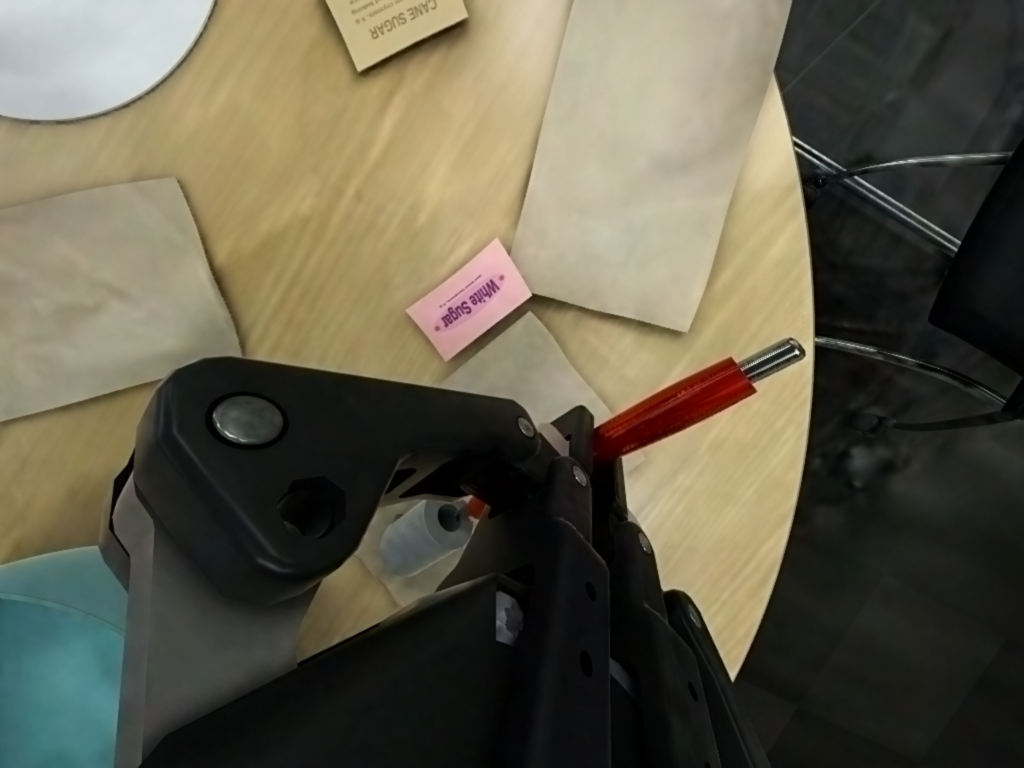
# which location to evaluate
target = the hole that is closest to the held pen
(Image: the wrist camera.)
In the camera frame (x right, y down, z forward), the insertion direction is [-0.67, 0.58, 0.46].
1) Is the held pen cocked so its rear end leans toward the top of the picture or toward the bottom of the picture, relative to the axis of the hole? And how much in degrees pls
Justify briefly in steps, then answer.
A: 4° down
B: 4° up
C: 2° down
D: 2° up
Leading end at (457, 517)
50 mm back along its center line: (534, 479)
If it were straight, that would be at (532, 467)
The difference has a component of 10.1 px toward the bottom of the picture
At about 2.67 px/mm, that's 10.1 / 2.67 = 3.8 mm
Its rear end leans asin(3.8 / 50) = 4° that way, so its leading end points toward the top of the picture
=> A
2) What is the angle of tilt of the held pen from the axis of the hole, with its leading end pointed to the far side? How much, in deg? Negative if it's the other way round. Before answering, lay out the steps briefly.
If it were straight, the held pen would be seen about 42° from end-on
It's seen about 39° from end-on
Its rear end leans 42 - 39 = 3° to the near side, so its leading end points to the far side
=> +3
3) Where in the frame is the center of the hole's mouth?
(449, 517)
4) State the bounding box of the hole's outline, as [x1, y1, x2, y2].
[437, 503, 461, 532]
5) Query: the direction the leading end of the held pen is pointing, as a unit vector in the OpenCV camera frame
[-0.68, 0.51, 0.52]
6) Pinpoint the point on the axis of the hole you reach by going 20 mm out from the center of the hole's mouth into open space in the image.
(476, 499)
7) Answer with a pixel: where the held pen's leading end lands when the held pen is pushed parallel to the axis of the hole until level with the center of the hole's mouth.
(452, 521)
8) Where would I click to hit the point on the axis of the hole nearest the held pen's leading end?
(454, 513)
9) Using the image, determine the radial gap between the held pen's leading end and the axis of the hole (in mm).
2.1
